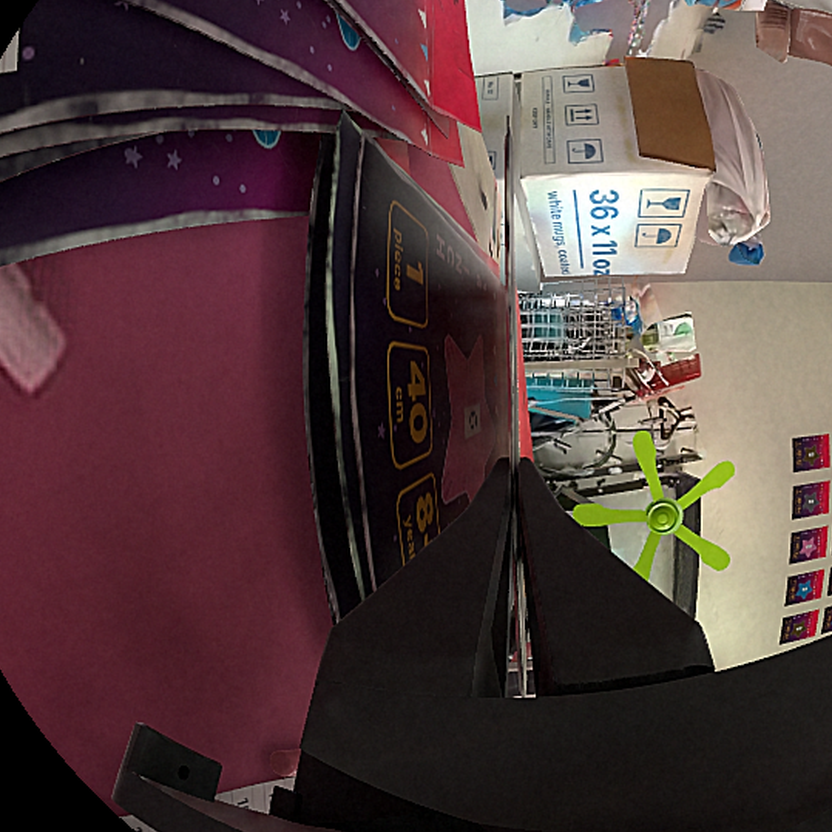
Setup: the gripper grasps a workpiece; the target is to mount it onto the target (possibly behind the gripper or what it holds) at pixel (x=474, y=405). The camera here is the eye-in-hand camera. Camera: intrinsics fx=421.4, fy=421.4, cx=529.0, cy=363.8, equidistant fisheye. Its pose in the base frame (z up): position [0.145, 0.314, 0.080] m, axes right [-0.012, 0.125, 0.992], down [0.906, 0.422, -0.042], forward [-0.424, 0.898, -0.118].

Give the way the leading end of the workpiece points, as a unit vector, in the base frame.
[0.04, -0.14, -0.99]
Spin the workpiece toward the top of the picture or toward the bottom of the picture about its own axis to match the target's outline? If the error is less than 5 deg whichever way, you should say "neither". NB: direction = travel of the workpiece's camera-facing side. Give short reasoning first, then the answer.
Across its leading end, its midline runs from (509, 233) to (518, 568)
Matched to the target, that would run from (509, 233) to (518, 567)
So it's rolled about 0°
Final answer: neither
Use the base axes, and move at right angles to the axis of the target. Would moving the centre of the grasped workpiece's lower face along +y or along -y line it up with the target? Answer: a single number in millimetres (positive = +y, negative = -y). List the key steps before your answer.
Move toward the bottom of the picture ≈ 0.1 mm, along [0.94, 0.34, 0.00]
Move to the far side ≈ 9.3 mm, along [-0.34, 0.94, 0.00]
y: 0.1 × 0.34 + 9.3 × 0.94 = 8.8 mm
Final answer: 8.8
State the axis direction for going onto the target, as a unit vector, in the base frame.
[0.00, 0.00, -1.00]
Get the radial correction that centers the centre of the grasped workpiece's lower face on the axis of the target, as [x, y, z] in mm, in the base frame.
[-3.1, 8.8, 0.0]
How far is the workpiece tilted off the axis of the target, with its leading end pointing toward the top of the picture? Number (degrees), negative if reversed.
0
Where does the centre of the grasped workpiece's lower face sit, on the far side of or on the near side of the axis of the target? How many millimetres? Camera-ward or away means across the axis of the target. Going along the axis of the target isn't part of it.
Unclear from this view: probably between 18.0 mm to the near side and 4.0 mm to the near side. A closer look or another angle would help.
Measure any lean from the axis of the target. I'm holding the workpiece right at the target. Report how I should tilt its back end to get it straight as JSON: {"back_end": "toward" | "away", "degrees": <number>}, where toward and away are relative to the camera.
{"back_end": "toward", "degrees": 8}
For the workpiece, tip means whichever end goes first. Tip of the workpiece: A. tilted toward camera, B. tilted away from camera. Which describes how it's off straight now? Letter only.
A
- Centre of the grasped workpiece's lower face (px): (513, 404)
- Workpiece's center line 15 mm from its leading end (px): (543, 403)
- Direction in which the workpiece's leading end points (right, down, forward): [-1.00, 0.02, -0.03]
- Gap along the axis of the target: 21.8 mm
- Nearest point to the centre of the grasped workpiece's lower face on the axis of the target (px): (515, 404)
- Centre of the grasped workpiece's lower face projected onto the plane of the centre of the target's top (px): (469, 405)
